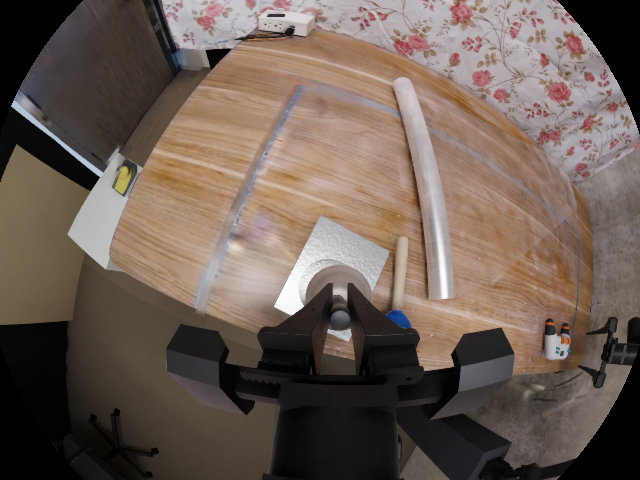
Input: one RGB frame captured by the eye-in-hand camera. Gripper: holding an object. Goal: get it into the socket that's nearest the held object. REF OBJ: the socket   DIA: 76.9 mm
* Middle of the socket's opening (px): (328, 288)
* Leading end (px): (338, 298)
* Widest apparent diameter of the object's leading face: 67 px
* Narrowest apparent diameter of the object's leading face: 65 px
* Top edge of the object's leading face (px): (338, 264)
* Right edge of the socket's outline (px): (358, 288)
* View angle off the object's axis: 6°
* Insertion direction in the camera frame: [-0.13, 0.19, 0.97]

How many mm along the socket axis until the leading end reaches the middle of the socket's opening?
Unclear when looking along the axis: roughly 21 to 51 mm. A look from the side would help.
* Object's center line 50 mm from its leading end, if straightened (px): (349, 300)
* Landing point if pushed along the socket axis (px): (333, 296)

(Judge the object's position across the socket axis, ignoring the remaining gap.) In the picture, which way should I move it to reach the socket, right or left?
left

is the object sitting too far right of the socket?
yes

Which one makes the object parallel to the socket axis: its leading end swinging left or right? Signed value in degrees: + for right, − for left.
-12

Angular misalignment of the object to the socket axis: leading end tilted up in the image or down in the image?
Up

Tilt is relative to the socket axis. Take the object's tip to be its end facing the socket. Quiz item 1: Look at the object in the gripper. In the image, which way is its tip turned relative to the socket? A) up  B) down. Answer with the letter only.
A

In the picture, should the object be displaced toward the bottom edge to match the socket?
No

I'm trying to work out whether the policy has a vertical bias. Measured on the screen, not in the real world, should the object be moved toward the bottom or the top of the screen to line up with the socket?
Top
